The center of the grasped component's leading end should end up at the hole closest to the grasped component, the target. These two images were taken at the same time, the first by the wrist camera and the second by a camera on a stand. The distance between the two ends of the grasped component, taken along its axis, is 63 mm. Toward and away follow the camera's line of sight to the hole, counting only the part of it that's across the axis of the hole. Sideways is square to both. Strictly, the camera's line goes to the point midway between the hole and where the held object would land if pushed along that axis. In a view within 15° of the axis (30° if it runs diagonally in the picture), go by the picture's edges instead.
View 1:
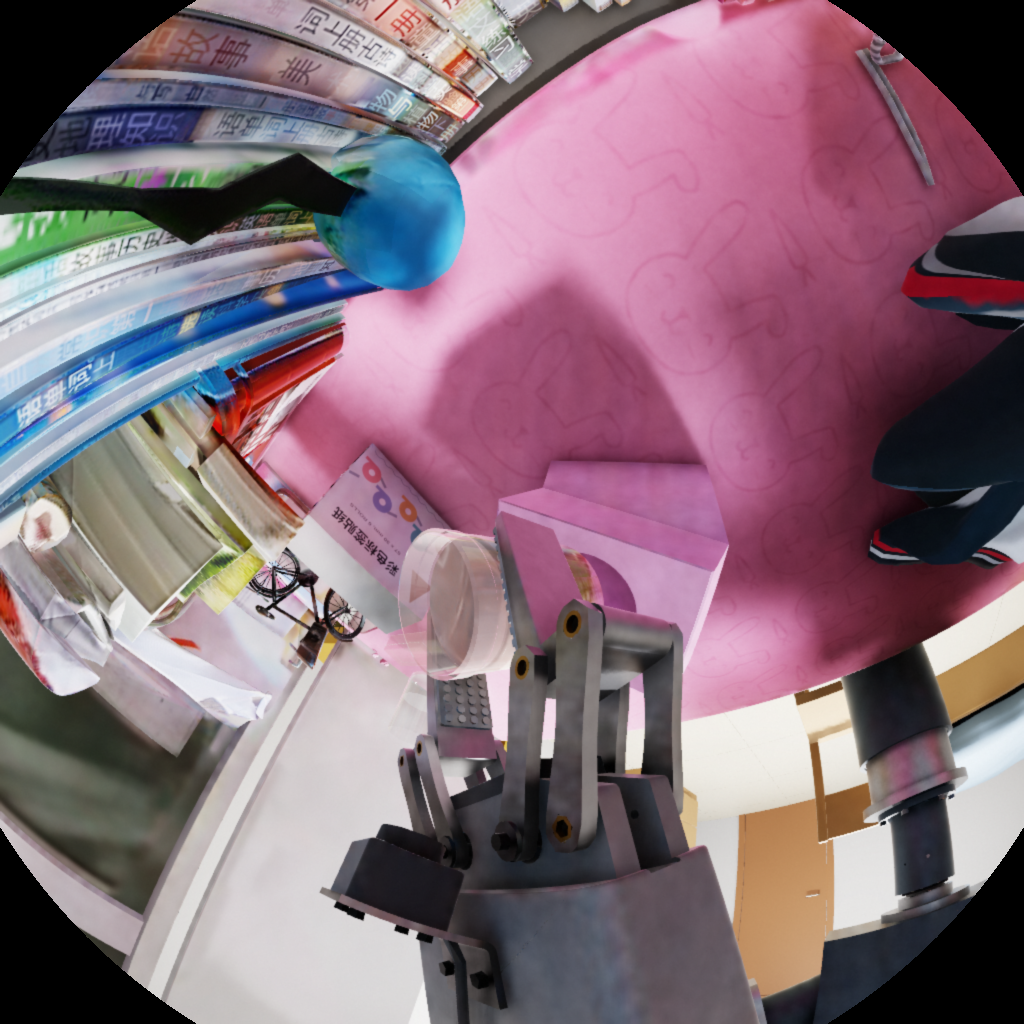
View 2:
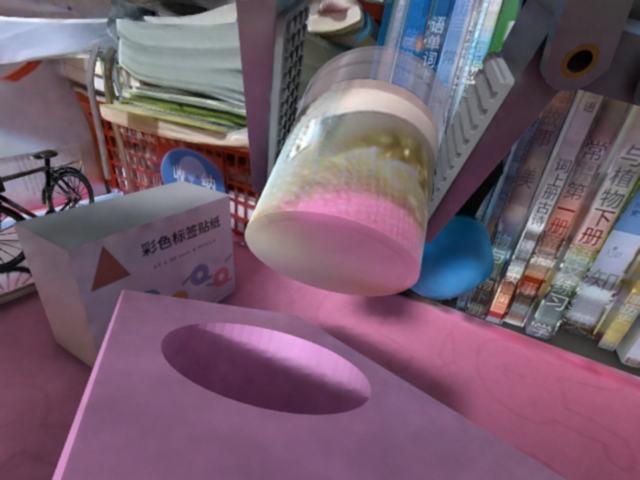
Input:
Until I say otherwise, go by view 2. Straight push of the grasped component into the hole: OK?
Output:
Not yet. Tilt the grasped component's tail end 4° to the left and 21° nearer to the camera, pivoting on its leading end. Move the grasped component 9.1 mm to the left and 7.2 mm nearer to the camera. Then guide it straight in.
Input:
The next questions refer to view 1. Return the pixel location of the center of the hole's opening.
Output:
(583, 603)
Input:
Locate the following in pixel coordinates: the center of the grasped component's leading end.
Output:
(556, 601)
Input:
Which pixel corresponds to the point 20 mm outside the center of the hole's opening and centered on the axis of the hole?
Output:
(563, 618)
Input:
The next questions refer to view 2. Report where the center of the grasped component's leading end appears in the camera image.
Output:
(325, 264)
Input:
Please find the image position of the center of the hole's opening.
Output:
(269, 355)
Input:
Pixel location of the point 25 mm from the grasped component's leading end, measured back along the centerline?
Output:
(345, 197)
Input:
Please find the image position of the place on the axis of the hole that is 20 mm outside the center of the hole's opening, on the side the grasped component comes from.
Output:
(288, 281)
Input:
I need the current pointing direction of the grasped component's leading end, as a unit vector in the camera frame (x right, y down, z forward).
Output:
[-0.28, 0.86, -0.44]
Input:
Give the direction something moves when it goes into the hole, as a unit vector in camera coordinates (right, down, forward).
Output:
[-0.24, 0.97, -0.08]
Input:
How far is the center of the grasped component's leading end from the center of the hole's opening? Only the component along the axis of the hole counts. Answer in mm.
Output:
26.8 mm
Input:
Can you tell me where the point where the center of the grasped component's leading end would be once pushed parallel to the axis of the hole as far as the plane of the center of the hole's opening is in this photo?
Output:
(303, 355)
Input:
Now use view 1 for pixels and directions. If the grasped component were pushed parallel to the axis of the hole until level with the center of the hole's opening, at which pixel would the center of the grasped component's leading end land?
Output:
(584, 581)
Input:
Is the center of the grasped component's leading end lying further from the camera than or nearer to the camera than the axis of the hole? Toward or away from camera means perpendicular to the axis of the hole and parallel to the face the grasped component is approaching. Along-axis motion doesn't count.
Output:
nearer
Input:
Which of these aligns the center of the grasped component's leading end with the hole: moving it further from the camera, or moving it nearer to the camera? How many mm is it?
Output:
further, 8.0 mm
